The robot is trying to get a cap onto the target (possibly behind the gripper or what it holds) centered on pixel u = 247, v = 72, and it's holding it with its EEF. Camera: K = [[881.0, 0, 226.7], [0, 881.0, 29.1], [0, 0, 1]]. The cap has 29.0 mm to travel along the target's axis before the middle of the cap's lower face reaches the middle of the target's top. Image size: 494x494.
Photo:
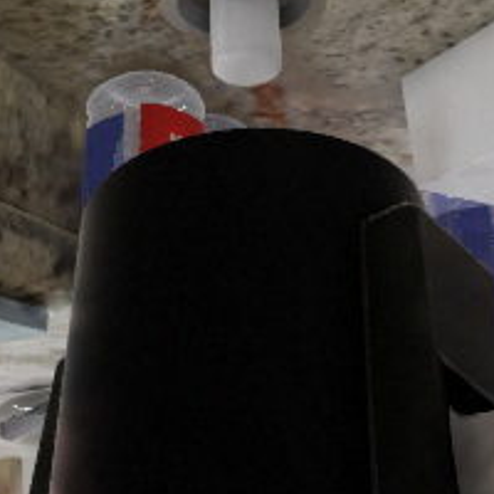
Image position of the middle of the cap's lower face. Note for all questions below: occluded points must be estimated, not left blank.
(253,234)
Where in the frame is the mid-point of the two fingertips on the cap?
(259,296)
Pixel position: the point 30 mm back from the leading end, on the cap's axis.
(262,440)
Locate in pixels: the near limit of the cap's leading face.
(248,125)
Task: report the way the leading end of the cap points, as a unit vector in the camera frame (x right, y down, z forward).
[-0.01, -0.70, 0.71]
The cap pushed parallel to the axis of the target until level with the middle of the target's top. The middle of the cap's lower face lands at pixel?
(245,63)
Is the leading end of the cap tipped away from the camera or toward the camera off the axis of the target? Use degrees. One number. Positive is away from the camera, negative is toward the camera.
15
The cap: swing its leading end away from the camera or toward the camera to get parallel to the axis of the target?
Toward
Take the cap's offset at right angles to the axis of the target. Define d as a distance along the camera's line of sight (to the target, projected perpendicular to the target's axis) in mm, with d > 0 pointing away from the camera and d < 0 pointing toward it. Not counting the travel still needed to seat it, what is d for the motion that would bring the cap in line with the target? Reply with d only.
3.4
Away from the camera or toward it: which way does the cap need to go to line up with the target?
away
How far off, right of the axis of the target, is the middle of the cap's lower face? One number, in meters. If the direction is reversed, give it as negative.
-0.0002
